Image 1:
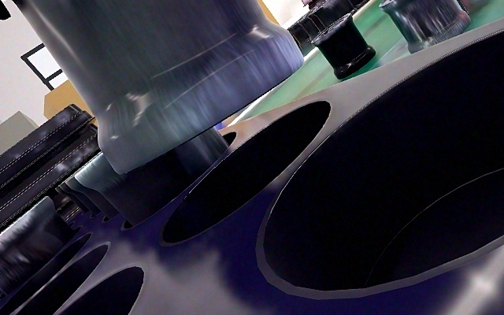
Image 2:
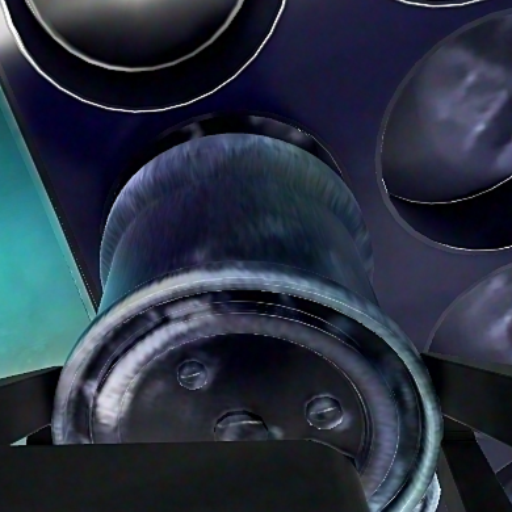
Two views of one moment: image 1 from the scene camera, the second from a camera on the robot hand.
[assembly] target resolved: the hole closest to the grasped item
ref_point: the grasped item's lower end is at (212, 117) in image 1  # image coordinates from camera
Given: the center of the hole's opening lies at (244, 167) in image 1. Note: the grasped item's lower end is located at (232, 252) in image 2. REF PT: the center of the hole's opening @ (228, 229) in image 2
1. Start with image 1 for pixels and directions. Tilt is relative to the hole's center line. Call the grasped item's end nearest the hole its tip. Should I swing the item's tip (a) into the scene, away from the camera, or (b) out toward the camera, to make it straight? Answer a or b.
a

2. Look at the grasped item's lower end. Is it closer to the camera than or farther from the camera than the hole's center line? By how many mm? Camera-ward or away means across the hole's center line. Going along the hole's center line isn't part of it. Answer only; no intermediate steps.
3 mm closer

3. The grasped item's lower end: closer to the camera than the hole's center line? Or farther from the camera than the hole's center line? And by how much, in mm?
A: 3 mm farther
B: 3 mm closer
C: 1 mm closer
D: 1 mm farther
B

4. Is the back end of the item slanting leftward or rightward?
It slants rightward.

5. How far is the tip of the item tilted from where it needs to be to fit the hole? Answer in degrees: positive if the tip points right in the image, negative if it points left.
-8°
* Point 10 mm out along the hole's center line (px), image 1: (226, 145)
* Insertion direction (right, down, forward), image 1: [0.61, 0.76, 0.22]
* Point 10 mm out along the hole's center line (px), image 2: (233, 245)
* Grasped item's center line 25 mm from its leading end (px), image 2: (235, 303)
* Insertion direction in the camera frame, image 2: [-0.03, -0.41, 0.91]
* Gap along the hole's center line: 21 mm
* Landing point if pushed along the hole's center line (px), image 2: (221, 219)
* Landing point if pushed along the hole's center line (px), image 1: (250, 164)

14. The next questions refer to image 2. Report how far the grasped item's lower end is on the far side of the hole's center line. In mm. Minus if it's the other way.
-4
